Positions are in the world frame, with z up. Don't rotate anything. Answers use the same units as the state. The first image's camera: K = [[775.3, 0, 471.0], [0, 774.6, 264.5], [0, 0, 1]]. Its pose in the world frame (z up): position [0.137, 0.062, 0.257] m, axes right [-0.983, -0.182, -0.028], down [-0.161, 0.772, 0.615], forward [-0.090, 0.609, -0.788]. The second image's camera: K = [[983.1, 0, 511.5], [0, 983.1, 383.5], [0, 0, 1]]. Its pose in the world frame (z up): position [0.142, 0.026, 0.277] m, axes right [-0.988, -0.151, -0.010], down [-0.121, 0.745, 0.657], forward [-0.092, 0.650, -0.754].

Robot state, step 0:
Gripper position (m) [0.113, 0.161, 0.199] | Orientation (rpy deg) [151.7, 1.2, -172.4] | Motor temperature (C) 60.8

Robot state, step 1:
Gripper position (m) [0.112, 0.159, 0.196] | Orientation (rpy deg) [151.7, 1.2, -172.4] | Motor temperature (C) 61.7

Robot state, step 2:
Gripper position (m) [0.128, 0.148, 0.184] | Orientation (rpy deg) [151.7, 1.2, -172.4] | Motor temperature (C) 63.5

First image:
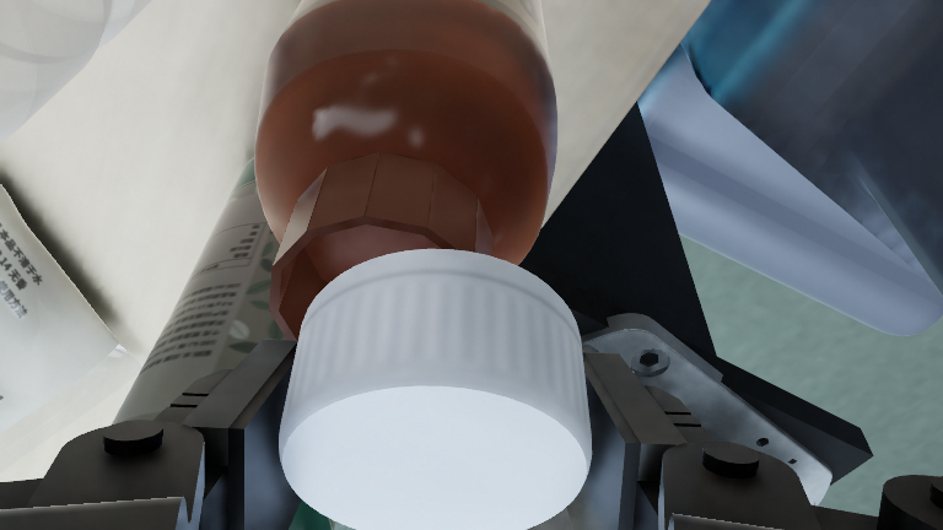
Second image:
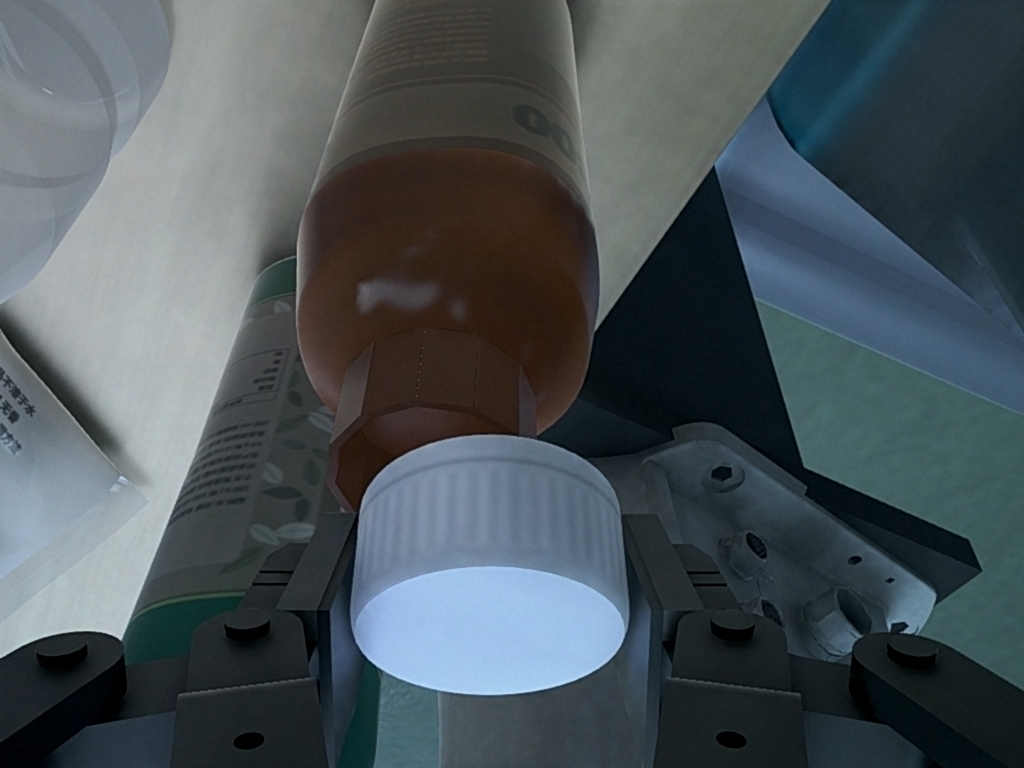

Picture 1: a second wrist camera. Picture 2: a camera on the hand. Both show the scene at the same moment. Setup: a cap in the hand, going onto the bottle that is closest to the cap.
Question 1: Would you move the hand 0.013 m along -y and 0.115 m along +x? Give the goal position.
[0.243, 0.135, 0.184]
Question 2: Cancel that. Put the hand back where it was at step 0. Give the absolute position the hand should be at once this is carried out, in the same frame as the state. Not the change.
[0.113, 0.161, 0.199]
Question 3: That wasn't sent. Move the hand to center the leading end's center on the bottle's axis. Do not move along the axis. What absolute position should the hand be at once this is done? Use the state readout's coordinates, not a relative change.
[0.137, 0.150, 0.184]
